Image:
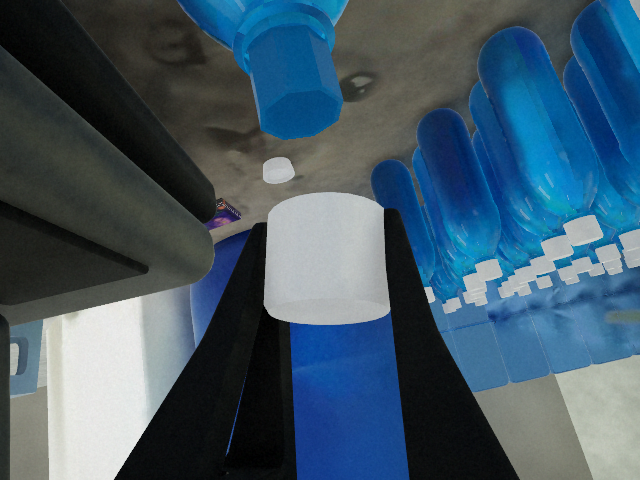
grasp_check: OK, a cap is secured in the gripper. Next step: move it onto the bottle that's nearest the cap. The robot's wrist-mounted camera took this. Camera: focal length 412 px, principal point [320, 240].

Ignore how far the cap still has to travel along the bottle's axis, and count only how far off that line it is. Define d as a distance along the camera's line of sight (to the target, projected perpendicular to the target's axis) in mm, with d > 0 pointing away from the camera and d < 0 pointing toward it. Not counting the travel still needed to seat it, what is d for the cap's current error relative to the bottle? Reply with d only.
-2.4
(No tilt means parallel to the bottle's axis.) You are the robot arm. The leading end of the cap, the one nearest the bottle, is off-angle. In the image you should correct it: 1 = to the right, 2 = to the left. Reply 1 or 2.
2
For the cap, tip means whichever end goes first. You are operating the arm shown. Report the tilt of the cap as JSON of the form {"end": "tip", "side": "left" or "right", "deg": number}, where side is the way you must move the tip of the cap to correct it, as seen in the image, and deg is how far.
{"end": "tip", "side": "left", "deg": 11}
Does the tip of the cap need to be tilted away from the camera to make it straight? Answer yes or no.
no
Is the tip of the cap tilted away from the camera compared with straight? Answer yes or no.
yes
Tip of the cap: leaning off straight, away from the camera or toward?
Away
